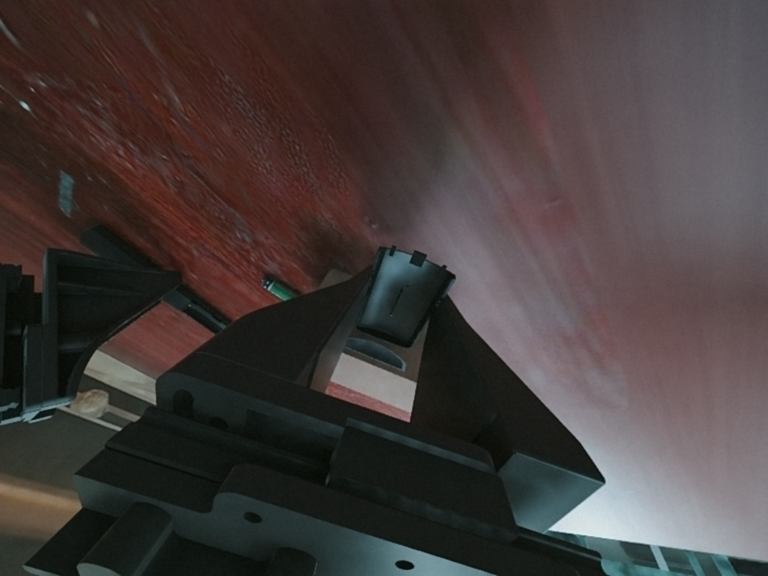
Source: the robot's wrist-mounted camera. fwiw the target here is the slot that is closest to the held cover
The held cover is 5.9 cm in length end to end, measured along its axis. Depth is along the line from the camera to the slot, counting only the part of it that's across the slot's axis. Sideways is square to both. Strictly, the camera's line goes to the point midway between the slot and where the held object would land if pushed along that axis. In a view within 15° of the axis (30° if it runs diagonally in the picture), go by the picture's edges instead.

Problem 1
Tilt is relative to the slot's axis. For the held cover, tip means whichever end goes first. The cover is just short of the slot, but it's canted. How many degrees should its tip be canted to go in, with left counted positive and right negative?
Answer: +3°

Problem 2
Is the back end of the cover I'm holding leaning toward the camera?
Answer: No.

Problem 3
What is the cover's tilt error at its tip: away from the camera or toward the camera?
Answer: The tip is off by 2° toward the camera.

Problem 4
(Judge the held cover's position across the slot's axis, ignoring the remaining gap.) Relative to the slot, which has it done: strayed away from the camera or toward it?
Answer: away

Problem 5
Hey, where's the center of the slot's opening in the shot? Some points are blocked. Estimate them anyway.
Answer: [374, 350]

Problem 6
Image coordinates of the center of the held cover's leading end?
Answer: [382, 336]

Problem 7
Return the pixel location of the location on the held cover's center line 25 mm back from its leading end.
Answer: [395, 307]

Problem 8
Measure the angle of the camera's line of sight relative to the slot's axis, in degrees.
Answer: 35

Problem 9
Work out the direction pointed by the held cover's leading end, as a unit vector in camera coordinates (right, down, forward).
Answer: [-0.28, 0.73, 0.63]

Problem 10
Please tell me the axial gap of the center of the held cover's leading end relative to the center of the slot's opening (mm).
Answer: 14

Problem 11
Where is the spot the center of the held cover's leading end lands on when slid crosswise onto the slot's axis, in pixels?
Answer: [381, 338]

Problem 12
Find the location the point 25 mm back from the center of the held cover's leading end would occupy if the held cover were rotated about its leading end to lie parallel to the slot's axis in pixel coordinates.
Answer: [397, 310]

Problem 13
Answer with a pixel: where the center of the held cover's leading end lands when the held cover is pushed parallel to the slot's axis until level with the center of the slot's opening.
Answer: [375, 348]
